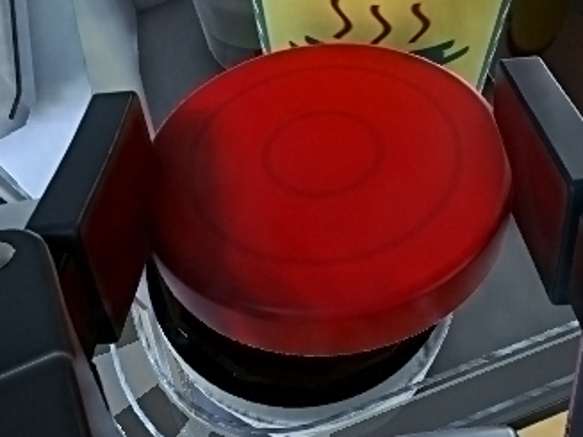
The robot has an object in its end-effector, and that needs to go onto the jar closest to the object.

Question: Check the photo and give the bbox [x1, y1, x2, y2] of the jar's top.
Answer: [153, 108, 440, 381]

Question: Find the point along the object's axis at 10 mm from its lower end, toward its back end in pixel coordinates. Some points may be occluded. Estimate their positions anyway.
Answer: (323, 155)

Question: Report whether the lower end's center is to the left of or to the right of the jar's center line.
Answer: right

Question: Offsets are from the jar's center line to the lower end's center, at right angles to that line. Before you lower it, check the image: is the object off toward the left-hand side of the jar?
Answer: No

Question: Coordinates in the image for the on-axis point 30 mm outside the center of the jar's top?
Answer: (284, 166)

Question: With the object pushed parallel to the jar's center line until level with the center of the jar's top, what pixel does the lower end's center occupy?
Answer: (329, 220)

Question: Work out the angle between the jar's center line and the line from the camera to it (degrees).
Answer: 20°

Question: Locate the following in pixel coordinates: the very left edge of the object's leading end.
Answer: (151, 219)

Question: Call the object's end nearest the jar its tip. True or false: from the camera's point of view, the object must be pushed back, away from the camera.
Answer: False

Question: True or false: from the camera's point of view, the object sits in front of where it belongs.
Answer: False

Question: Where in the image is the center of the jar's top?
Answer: (296, 231)

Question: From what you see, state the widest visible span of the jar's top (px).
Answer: 290 px

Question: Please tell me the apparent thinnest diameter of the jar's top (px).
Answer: 272 px

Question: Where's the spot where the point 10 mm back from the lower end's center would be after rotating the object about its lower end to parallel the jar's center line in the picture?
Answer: (327, 170)

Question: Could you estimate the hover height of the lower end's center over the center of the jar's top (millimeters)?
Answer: 13.5 mm

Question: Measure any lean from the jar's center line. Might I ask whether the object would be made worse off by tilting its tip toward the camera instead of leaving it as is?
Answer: Yes

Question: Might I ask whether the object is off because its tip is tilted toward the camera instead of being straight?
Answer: Yes

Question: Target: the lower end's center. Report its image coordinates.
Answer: (328, 194)
